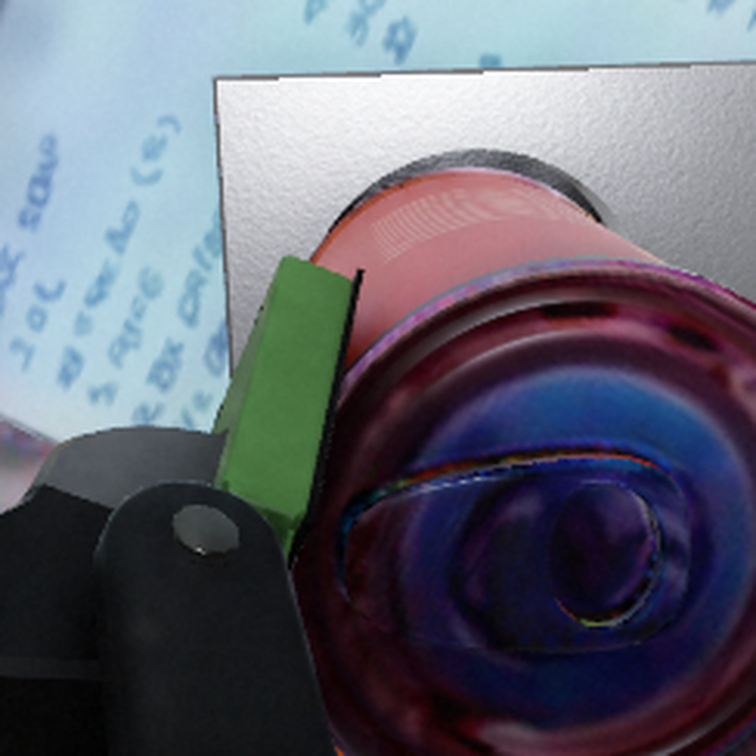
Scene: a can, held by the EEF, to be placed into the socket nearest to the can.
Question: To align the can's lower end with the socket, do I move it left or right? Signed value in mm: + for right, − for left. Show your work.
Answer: Leading end at (465, 342), socket at (477, 325)
Gap along the axis ≈ 5.6 mm
Pushed straight in, it lands at (461, 335)
Its miss has a component of 16.1 px left
Scale that way ≈ 6.25 px/mm
Offset = 16.1 / 6.25 = 2.6 mm
=> 2.6

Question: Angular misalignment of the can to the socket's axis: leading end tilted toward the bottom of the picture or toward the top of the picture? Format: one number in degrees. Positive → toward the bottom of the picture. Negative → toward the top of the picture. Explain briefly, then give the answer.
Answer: Leading end at (465, 342)
50 mm back along its center line: (519, 438)
If it were straight, that would be at (513, 425)
The difference has a component of 13.1 px toward the bottom of the picture
At about 8.42 px/mm, that's 13.1 / 8.42 = 1.6 mm
Its tail end leans asin(1.6 / 50) = 2° that way, so its leading end points toward the top of the picture
=> -2

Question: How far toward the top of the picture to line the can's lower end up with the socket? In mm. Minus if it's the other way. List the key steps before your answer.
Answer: Leading end at (465, 342), socket at (477, 325)
Gap along the axis ≈ 5.6 mm
Pushed straight in, it lands at (461, 335)
Its miss has a component of 10.3 px toward the bottom of the picture
Scale that way ≈ 6.19 px/mm
Offset = 10.3 / 6.19 = 1.7 mm
=> 1.7

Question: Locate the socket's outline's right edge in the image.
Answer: (649, 321)

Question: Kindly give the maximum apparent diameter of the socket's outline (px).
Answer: 352

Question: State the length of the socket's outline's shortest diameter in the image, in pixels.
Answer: 341

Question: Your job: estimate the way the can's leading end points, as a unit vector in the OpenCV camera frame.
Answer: [-0.12, -0.17, 0.98]

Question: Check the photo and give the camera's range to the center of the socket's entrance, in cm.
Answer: 20.0 cm

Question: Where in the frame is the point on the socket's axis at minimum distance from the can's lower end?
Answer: (481, 331)
